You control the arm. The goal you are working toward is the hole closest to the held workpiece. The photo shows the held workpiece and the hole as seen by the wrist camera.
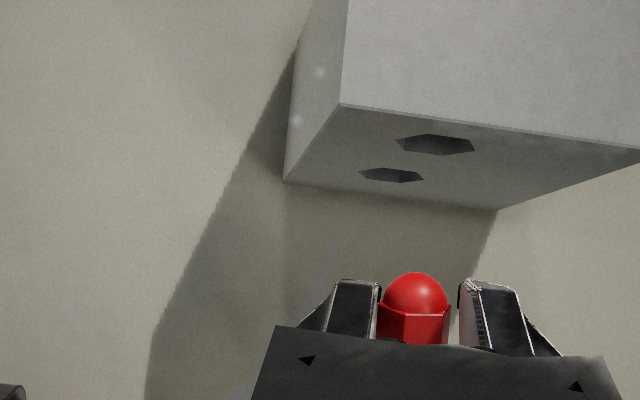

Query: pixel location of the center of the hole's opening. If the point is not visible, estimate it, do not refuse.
(435, 145)

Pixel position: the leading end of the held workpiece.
(417, 273)

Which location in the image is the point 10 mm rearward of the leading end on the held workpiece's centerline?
(413, 319)

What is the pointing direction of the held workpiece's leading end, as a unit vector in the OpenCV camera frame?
[0.06, -0.99, -0.16]

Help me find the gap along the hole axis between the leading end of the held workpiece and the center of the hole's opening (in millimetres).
30.2

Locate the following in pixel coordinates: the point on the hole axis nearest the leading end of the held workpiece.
(426, 277)

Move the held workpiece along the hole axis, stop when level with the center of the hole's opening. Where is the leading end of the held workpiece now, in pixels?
(427, 133)

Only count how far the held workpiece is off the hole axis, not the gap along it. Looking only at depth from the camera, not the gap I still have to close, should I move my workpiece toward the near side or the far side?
Toward the far side.

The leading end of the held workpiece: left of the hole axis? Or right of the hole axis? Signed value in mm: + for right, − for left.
-1.8

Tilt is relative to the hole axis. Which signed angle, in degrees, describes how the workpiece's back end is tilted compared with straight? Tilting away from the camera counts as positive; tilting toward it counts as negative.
+19°

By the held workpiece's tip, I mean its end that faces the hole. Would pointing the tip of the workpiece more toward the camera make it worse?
Yes

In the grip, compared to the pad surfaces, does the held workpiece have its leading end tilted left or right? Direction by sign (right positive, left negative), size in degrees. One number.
0
